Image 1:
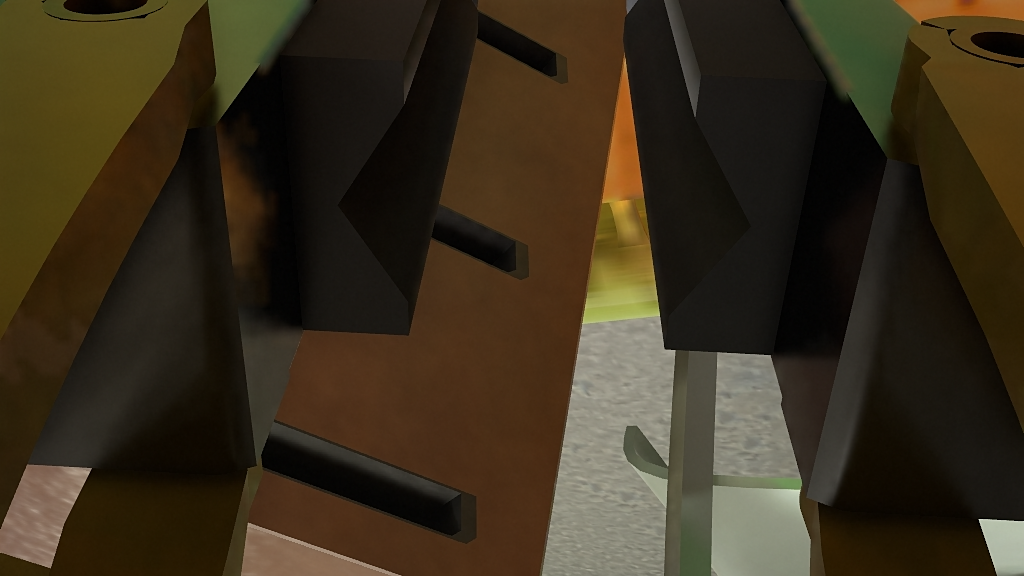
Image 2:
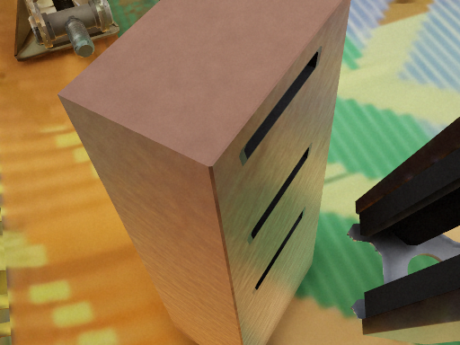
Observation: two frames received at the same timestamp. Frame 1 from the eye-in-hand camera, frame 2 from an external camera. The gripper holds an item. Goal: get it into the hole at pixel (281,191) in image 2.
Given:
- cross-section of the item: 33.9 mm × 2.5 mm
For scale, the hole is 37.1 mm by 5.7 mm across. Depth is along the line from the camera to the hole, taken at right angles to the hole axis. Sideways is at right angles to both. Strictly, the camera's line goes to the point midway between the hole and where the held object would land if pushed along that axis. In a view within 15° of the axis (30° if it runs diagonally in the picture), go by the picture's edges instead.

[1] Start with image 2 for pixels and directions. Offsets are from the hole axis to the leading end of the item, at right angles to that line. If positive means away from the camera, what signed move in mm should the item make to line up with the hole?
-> -12.2 mm
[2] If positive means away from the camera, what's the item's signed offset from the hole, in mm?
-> +12.2 mm
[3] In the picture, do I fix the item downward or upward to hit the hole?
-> Fix it upward in the picture.
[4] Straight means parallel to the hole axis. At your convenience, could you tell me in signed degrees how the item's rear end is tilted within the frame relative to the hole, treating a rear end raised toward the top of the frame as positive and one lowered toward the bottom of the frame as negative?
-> +22°
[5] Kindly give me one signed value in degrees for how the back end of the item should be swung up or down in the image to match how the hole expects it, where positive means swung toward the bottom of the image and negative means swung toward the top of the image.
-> +22°
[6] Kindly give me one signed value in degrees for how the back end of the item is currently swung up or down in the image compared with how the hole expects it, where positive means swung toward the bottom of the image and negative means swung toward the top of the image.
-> -22°
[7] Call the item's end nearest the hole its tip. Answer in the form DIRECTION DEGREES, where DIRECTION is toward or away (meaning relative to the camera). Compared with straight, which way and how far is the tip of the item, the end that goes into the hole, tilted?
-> toward 19
